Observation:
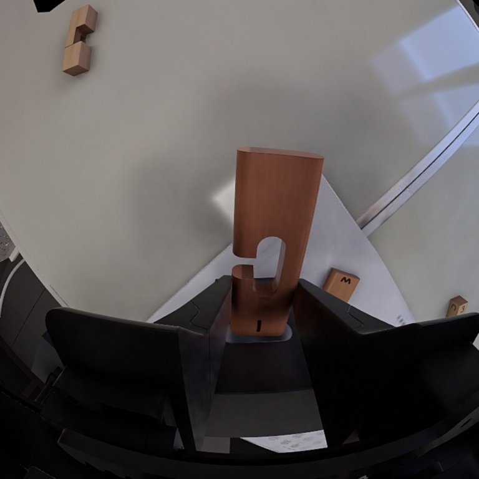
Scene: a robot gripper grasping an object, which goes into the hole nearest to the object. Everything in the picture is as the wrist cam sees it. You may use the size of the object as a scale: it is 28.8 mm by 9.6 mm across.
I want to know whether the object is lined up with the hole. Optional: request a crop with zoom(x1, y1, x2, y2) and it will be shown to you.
zoom(140, 130, 390, 380)
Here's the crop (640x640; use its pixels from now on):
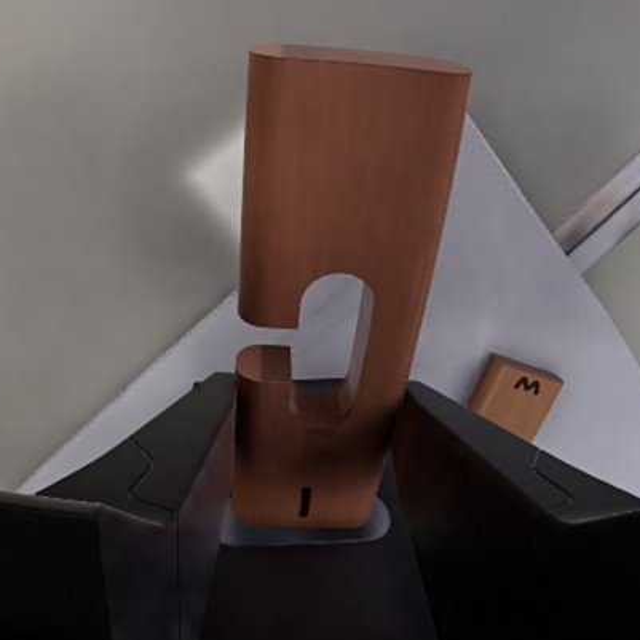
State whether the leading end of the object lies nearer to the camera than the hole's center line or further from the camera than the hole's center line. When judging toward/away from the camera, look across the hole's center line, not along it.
nearer
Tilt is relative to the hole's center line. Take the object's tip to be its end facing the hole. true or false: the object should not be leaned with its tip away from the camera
true
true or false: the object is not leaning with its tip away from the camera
false
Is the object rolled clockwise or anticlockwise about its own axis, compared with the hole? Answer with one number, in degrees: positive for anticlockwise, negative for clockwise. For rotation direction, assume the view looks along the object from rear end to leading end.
-1.0
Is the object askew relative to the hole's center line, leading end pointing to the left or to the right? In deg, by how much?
left, 5.4°
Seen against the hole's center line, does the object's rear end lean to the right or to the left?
right
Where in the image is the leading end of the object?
(300, 508)
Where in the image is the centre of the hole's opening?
(300, 518)
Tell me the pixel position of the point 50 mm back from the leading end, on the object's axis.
(331, 311)
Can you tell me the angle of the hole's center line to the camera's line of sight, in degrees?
50.7°
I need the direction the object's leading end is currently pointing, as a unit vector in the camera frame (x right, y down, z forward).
[-0.05, 0.85, 0.53]
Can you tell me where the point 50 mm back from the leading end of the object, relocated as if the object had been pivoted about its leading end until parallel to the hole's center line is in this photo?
(300, 276)
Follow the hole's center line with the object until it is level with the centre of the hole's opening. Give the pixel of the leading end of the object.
(300, 523)
